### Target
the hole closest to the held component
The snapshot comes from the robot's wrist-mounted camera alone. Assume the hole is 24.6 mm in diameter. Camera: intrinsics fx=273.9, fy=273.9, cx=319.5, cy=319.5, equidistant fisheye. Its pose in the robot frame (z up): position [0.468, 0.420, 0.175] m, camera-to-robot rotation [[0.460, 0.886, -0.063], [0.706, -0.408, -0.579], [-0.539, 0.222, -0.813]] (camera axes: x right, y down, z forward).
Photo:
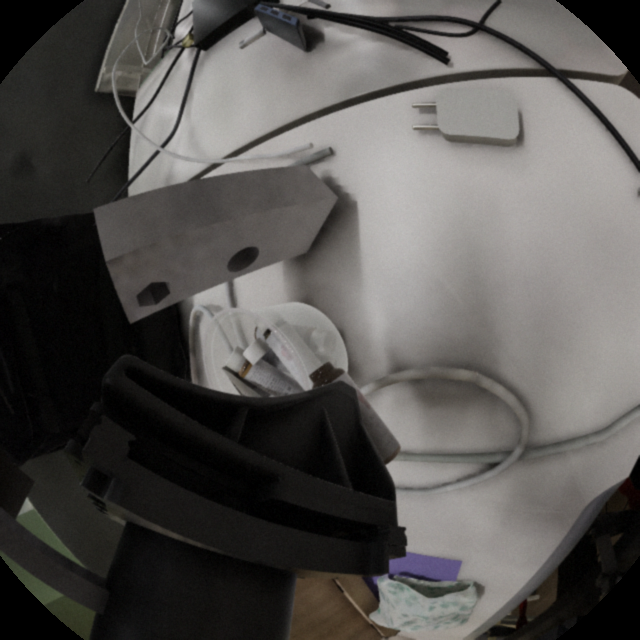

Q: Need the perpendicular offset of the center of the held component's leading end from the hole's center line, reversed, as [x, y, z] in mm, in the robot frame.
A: [-0.3, 1.6, 2.1]
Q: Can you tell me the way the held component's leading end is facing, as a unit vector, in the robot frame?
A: [-0.98, -0.21, -0.02]
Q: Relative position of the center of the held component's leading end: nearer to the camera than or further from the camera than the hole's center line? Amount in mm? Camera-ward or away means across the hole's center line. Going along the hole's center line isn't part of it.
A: 2.7 mm further
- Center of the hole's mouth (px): [243, 259]
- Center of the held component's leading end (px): [319, 368]
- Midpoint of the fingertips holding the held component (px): [331, 396]
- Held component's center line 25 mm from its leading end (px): [343, 401]
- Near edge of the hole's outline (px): [238, 251]
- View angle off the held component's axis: 87 deg
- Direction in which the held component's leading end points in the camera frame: [-0.59, -0.79, 0.20]
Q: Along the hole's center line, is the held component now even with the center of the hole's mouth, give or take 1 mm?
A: No
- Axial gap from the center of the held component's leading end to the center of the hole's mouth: 87.2 mm
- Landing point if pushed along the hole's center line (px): [244, 261]
